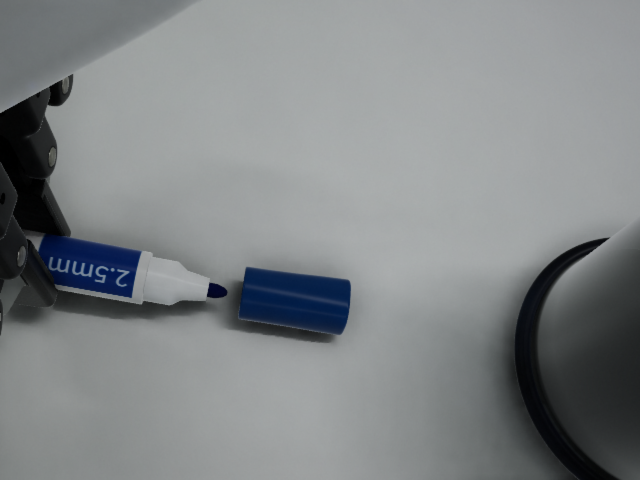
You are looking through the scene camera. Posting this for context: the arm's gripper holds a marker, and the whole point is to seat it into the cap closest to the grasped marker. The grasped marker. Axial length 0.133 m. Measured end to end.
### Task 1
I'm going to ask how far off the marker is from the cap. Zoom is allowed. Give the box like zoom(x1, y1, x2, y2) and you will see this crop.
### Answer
zoom(130, 230, 280, 380)
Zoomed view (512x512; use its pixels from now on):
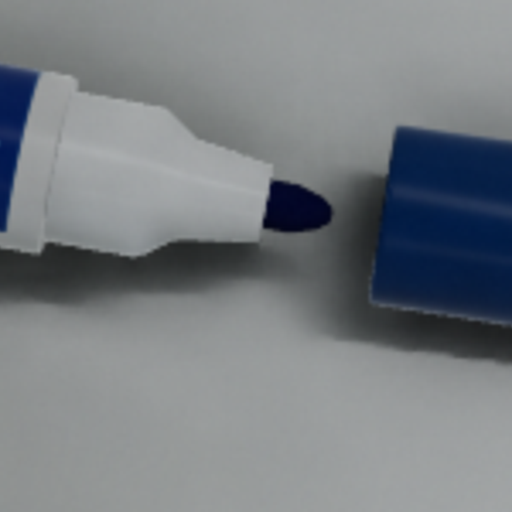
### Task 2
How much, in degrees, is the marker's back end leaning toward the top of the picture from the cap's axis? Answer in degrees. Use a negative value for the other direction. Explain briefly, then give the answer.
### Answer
Leading end at (333, 215)
20 mm back along its center line: (105, 174)
If it were straight, that would be at (105, 182)
The difference has a component of 8.4 px toward the top of the picture
At about 11.52 px/mm, that's 8.4 / 11.52 = 0.7 mm
Its back end leans asin(0.7 / 20) = 2° that way, so its leading end points toward the bottom of the picture
Answer: 2
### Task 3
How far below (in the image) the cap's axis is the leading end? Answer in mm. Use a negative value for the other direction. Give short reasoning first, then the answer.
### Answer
Leading end at (333, 215), cap at (381, 213)
Gap along the axis ≈ 4.2 mm
Pushed straight in, it lands at (380, 222)
Its miss has a component of 9.5 px toward the bottom of the picture
Scale that way ≈ 11.31 px/mm
Offset = 9.5 / 11.31 = 0.8 mm
Answer: 0.8
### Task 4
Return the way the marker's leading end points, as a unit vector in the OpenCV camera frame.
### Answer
[0.97, 0.19, 0.15]
